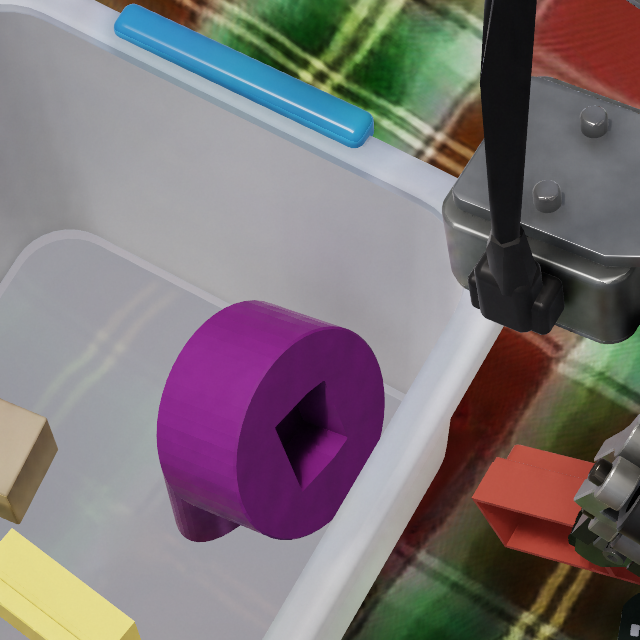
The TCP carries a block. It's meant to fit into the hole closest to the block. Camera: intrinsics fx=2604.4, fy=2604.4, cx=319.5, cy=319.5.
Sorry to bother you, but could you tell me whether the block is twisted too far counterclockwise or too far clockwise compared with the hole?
Counterclockwise
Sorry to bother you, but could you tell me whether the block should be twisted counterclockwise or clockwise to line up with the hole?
Clockwise
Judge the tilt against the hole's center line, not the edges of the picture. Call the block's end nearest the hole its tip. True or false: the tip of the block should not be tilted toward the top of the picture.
False
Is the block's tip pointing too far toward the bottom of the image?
Yes
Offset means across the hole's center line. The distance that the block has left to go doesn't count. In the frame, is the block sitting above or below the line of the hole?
Above
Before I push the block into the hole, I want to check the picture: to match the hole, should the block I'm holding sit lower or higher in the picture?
lower
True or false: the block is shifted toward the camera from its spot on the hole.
False
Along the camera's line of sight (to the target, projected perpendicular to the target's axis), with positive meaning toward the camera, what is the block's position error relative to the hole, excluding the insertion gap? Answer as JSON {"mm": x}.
{"mm": -1}
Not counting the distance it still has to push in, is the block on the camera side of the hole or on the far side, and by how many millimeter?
On the far side, 1 mm.
